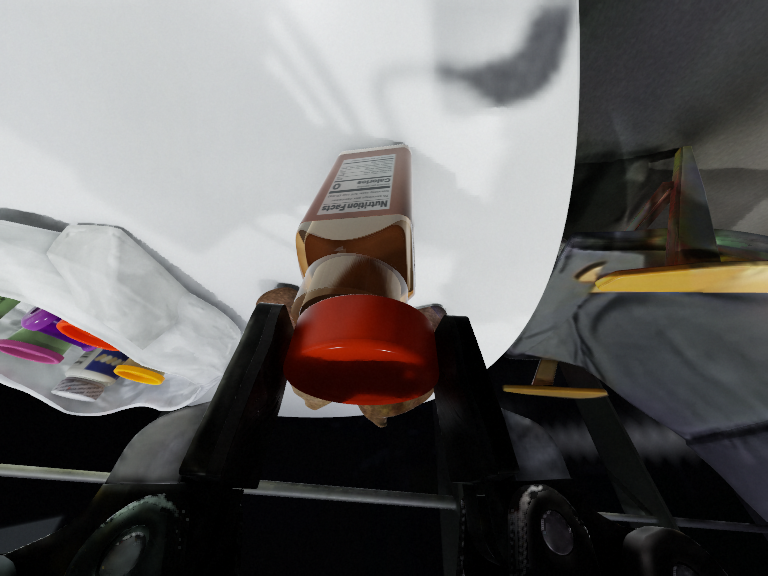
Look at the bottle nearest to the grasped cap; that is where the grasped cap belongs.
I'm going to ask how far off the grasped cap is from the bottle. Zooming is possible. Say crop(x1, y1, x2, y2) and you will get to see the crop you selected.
crop(180, 170, 480, 470)
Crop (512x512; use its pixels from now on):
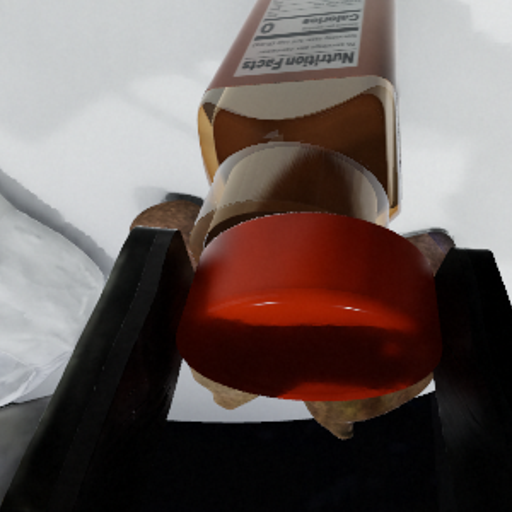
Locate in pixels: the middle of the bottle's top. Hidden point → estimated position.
(289, 265)
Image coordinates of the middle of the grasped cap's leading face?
(317, 285)
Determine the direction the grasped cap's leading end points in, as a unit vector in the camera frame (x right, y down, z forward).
[0.01, -0.74, 0.67]
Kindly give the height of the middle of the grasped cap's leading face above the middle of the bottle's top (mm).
2.8 mm
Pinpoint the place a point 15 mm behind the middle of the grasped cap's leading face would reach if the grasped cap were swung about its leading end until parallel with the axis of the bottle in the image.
(307, 365)
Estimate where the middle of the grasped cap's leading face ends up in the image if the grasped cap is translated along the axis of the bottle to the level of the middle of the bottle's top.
(319, 273)
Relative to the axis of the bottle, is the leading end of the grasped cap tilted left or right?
Left
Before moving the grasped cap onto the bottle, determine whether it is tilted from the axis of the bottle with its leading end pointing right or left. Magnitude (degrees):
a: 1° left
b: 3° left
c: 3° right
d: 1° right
b
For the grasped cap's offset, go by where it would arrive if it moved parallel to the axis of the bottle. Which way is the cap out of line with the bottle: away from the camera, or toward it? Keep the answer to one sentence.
It is out of line away from the camera.
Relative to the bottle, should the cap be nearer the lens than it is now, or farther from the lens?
Nearer
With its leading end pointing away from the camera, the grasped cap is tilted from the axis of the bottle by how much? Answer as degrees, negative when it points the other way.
1
